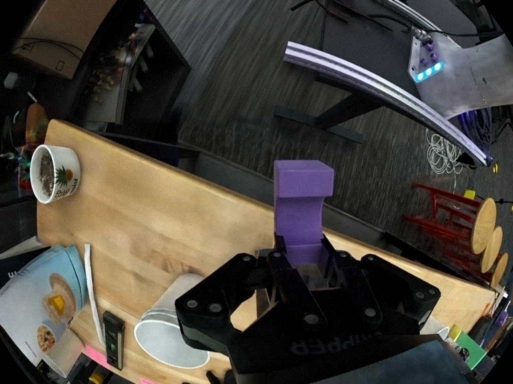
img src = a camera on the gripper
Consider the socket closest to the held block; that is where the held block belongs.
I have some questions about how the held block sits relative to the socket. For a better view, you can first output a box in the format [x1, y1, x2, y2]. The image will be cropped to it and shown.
[180, 100, 420, 340]
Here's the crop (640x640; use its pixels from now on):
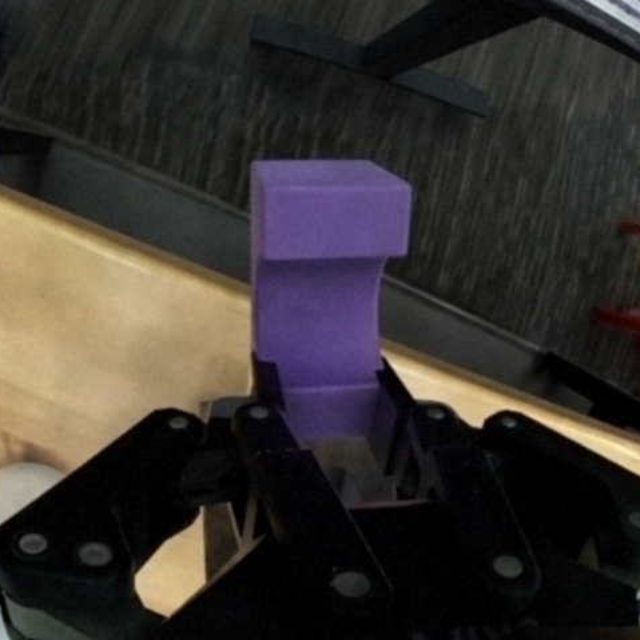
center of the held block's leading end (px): [312, 403]
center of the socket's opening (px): [302, 504]
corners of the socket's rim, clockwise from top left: [236, 474], [345, 467], [378, 535], [246, 547]
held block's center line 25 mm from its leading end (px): [317, 336]
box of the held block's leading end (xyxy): [250, 369, 384, 444]
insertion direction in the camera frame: [0.01, 0.99, 0.14]
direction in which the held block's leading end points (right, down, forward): [0.03, 0.95, 0.31]
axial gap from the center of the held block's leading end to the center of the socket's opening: 30.1 mm
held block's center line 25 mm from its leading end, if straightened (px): [315, 330]
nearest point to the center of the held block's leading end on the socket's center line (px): [307, 423]
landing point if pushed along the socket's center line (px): [307, 481]
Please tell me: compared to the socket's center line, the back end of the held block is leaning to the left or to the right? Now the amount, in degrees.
1 deg right
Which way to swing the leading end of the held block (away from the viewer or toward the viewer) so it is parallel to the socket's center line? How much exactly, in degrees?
10 deg toward
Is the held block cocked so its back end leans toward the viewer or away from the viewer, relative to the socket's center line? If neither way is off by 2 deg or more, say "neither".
toward
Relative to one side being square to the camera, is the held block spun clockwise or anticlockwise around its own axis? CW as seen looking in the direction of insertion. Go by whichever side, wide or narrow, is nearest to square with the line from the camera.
anticlockwise
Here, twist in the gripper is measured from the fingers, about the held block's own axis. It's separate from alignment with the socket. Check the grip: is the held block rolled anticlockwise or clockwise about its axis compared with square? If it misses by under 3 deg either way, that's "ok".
ok
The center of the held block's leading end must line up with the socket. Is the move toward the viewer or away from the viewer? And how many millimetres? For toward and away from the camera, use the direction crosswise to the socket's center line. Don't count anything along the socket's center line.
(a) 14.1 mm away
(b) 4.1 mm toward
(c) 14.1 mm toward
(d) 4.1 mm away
c
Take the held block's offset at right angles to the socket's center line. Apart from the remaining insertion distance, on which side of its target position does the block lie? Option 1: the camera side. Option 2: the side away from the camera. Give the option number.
2
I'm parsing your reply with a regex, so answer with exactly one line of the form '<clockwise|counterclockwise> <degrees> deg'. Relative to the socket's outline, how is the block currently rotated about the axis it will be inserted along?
clockwise 2 deg
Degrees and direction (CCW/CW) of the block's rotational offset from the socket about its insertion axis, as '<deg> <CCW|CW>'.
2 CW
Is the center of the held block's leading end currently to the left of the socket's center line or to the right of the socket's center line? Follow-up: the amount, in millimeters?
1.0 mm right
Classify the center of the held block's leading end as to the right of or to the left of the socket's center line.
right
